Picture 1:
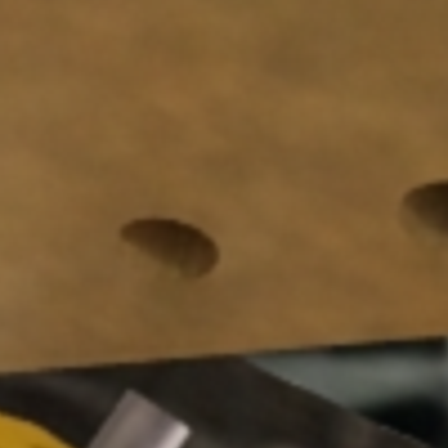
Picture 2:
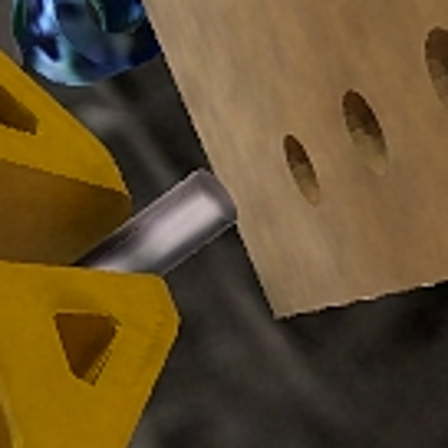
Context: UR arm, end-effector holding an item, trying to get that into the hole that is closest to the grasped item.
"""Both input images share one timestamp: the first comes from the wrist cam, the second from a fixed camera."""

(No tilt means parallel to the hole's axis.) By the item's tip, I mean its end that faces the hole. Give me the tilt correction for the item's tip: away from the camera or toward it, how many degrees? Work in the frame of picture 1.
Away from the camera, 28°

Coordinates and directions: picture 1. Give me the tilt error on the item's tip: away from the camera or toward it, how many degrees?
Toward the camera, 28°

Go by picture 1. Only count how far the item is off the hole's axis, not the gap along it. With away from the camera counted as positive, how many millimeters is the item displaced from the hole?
-1 mm

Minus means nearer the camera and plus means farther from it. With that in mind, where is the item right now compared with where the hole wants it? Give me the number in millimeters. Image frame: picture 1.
-1 mm

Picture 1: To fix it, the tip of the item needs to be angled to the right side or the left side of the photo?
It needs to be angled to the left side.

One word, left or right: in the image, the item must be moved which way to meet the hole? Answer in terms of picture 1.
left

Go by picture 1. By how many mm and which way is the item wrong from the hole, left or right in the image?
2 mm right

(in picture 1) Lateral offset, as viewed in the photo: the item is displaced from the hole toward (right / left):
Right
